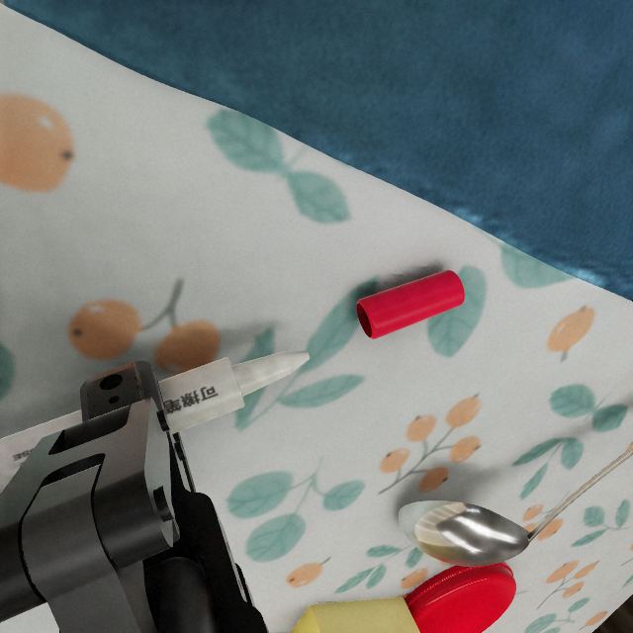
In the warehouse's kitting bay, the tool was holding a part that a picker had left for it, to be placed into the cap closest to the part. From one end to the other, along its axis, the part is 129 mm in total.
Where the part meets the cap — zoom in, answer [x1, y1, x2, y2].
[220, 210, 440, 430]
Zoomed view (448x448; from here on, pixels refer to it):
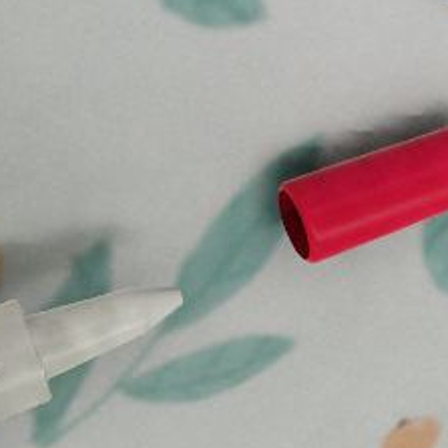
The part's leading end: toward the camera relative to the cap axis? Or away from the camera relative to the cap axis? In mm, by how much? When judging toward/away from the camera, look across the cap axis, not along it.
toward, 6.8 mm
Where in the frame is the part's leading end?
(180, 294)
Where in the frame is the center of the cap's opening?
(293, 224)
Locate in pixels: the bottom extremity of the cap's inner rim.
(306, 259)
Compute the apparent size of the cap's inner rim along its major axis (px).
74 px
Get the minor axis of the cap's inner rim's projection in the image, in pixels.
19 px
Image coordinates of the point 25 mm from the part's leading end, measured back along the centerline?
(39, 346)
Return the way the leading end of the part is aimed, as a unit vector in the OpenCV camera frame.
[0.92, -0.33, 0.22]
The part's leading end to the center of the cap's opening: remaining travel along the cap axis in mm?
24.5 mm
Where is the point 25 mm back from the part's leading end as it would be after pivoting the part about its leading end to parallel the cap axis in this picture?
(39, 346)
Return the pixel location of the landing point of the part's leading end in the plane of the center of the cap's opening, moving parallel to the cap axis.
(312, 245)
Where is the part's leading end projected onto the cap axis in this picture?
(166, 271)
